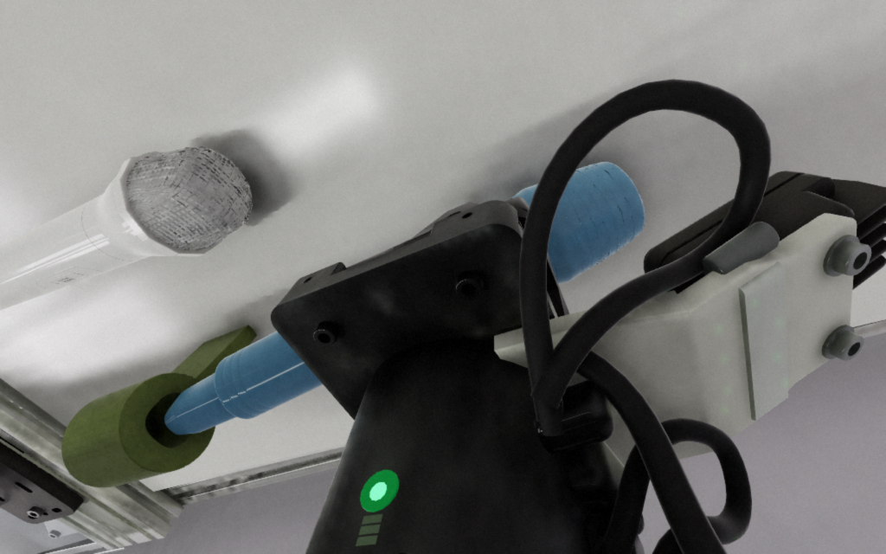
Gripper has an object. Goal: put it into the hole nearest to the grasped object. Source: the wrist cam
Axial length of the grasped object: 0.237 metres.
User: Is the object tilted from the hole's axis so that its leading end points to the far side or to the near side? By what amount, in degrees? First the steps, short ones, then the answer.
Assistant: If it were straight, the object would be seen about 35° from end-on
It's seen about 47° from end-on
Its tail end leans 47 - 35 = 12° to the far side, so its leading end points to the near side
Final answer: near side, 12°

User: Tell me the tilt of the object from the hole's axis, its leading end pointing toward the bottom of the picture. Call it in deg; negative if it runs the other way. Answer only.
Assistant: 8

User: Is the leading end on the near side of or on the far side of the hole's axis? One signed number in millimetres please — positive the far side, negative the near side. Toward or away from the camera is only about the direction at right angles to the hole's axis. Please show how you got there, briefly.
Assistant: Leading end at x=178, y=417, hole at x=174, y=419
Gap along the axis ≈ 3.5 mm
Pushed straight in, it lands at x=174, y=419
Its miss has a component of 0.1 px to the far side
Scale that way ≈ 2.11 px/mm
Offset = 0.1 / 2.11 = 0.0 mm
Final answer: 0.0

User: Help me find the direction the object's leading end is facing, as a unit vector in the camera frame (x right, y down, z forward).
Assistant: [-0.89, 0.44, 0.08]

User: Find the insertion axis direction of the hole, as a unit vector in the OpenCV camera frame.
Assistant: [-0.90, 0.33, 0.29]
